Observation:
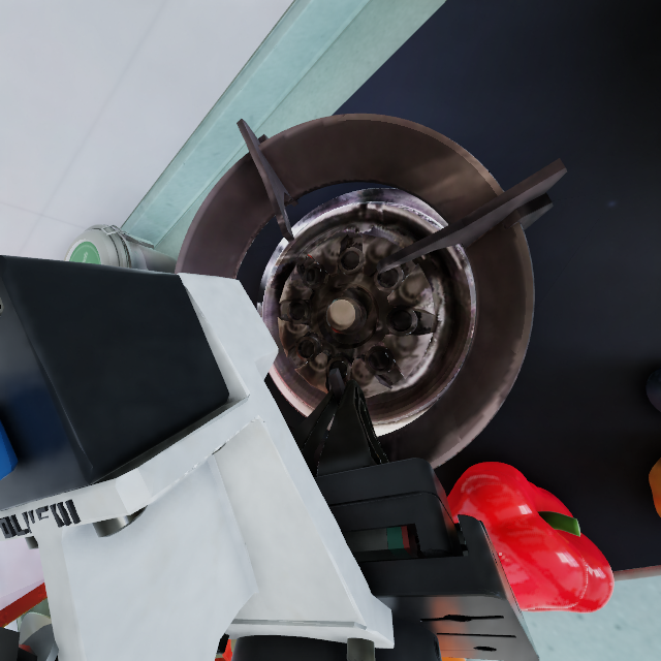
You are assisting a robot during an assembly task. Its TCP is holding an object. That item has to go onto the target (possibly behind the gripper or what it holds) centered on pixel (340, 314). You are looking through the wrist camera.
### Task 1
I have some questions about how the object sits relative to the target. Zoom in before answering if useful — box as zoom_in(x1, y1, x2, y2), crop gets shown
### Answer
zoom_in(170, 110, 530, 470)
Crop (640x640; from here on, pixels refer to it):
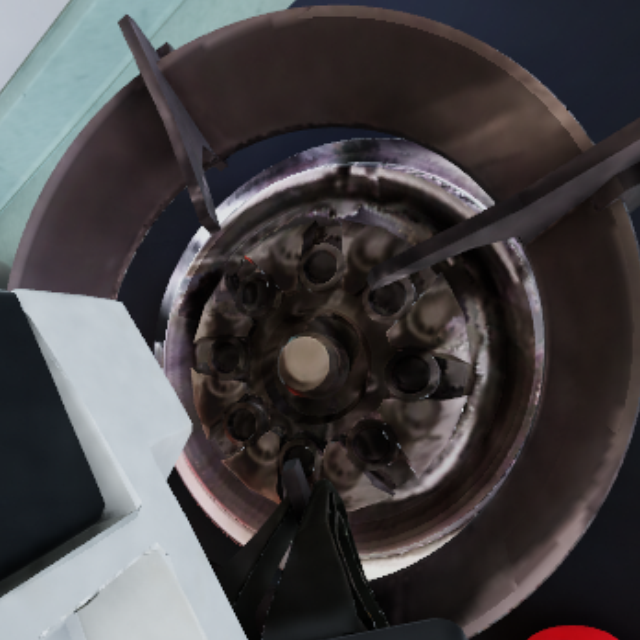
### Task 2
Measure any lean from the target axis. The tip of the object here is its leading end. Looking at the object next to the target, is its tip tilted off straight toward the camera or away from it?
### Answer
Its tip is tilted off away from the camera.
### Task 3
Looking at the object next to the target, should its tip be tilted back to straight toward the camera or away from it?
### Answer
Its tip should be tilted back toward the camera.
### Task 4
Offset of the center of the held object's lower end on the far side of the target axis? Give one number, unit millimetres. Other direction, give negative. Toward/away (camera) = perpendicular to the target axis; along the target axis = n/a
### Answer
3.0
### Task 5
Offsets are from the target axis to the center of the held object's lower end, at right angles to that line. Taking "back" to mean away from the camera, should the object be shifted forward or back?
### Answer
forward
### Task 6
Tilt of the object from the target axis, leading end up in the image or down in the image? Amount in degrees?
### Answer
3 degrees down
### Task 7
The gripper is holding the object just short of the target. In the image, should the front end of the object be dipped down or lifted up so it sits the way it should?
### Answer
up
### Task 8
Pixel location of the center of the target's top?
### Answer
[303, 363]
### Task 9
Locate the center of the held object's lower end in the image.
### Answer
[291, 355]
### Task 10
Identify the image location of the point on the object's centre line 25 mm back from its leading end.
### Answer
[269, 347]
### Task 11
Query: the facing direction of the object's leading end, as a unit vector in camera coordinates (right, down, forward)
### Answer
[0.36, 0.06, 0.93]
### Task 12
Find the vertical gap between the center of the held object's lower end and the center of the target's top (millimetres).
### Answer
9.7
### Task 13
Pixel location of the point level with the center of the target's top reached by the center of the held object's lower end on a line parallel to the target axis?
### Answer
[298, 357]
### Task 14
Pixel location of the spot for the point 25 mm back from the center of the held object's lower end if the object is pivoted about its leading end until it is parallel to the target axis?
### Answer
[267, 349]
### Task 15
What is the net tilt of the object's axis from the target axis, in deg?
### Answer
3
